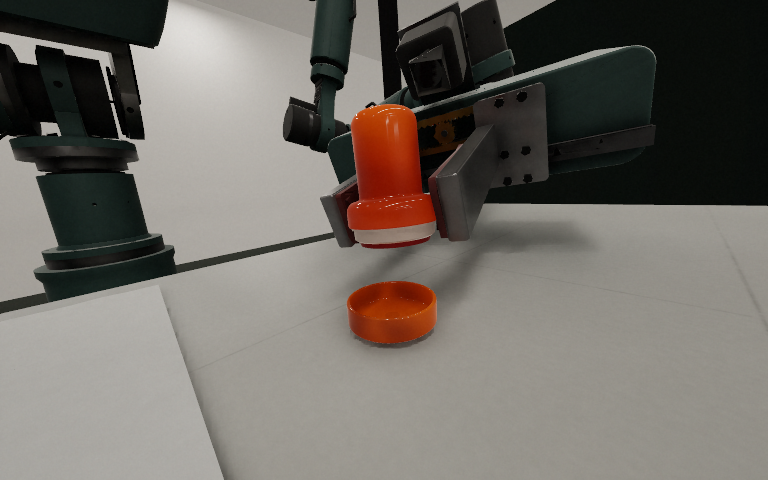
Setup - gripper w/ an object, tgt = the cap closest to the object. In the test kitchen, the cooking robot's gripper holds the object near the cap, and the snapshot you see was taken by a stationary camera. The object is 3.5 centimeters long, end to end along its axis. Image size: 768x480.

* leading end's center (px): [395, 241]
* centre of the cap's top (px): [391, 296]
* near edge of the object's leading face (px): [396, 248]
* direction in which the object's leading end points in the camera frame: [0.11, 0.98, 0.17]
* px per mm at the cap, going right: 3.5
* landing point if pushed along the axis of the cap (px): [398, 289]

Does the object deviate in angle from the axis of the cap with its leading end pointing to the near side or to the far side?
near side

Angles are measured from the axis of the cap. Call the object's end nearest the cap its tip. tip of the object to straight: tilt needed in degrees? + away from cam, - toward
+3°

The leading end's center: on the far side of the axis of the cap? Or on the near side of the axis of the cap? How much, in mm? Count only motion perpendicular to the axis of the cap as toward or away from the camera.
5.2 mm to the far side

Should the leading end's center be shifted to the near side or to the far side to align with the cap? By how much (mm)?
5.2 mm to the near side

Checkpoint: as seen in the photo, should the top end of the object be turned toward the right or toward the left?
right
